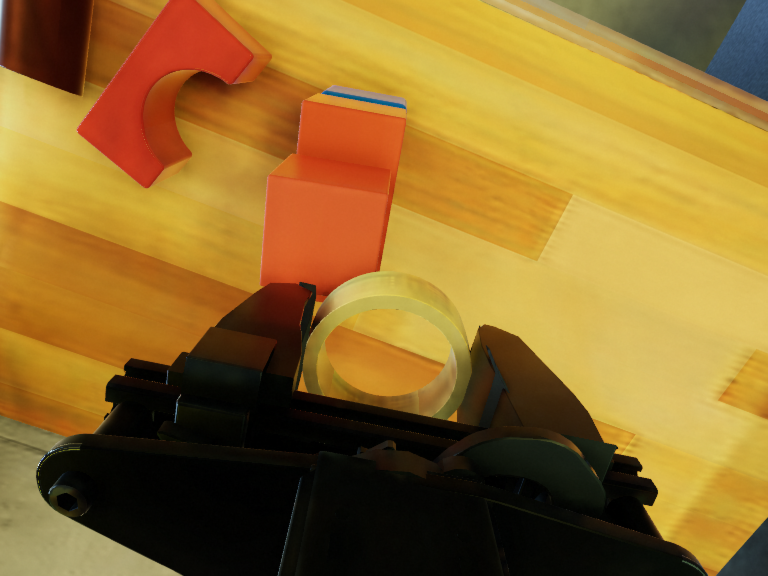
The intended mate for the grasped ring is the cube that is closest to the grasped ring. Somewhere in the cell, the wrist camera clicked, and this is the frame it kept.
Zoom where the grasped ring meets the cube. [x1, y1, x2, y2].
[120, 70, 540, 490]
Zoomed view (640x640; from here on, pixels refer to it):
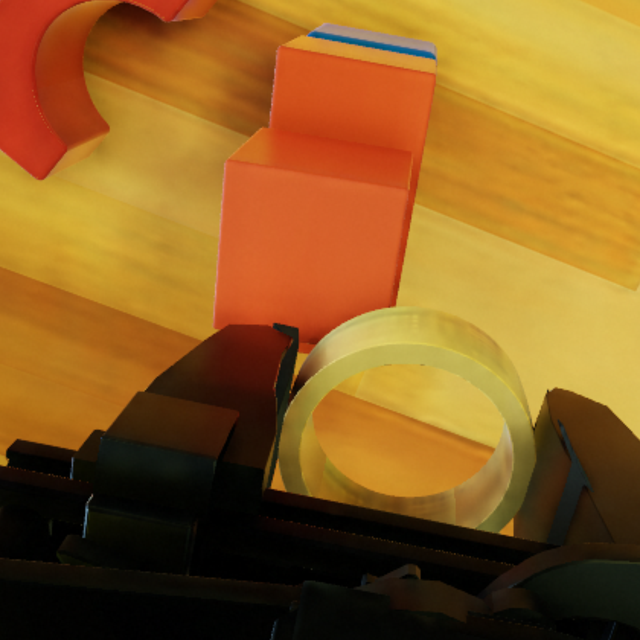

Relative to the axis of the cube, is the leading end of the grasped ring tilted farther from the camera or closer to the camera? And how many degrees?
0.6° closer

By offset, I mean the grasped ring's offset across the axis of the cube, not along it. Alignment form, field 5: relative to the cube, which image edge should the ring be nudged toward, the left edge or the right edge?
Left edge

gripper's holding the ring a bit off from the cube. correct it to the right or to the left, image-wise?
to the left

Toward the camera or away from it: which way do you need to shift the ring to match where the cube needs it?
Toward

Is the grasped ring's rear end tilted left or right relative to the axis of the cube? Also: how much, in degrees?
0.1° right
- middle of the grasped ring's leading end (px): (408, 415)
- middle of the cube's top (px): (307, 263)
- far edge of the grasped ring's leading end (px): (386, 511)
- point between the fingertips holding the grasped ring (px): (407, 421)
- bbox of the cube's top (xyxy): [210, 158, 411, 358]
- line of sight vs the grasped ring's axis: 28.6°
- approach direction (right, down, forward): [0.03, -0.38, 0.92]
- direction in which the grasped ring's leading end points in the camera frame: [0.03, -0.39, 0.92]
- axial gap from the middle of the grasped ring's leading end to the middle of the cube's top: 0.7 mm
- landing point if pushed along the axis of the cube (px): (408, 413)
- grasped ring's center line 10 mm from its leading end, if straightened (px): (406, 444)
